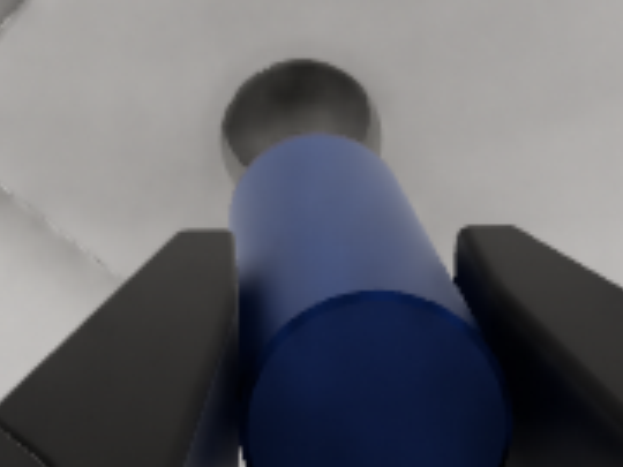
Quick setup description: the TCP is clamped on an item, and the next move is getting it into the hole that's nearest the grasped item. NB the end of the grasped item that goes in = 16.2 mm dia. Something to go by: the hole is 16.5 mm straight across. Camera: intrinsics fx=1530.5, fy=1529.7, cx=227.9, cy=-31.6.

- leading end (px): [317, 219]
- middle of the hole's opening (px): [301, 139]
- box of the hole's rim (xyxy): [221, 59, 380, 217]
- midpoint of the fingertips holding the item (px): [323, 297]
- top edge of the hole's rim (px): [301, 59]
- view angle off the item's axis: 14.2 degrees
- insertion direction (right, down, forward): [0.01, -0.09, 1.00]
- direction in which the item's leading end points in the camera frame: [-0.01, -0.08, 1.00]
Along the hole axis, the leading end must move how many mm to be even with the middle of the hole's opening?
Hard to tell when looking along the axis: roughly 18 to 36 mm. A look from the side would settle it.
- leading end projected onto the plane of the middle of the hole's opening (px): [306, 167]
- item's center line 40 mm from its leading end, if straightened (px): [348, 372]
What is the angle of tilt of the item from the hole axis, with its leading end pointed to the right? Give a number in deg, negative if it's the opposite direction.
-1.1
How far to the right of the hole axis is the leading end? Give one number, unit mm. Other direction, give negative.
0.6
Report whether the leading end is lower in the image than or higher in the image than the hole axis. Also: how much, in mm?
lower, 3.0 mm
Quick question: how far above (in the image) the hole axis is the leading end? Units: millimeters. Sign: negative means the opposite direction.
-3.0
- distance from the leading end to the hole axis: 3.1 mm
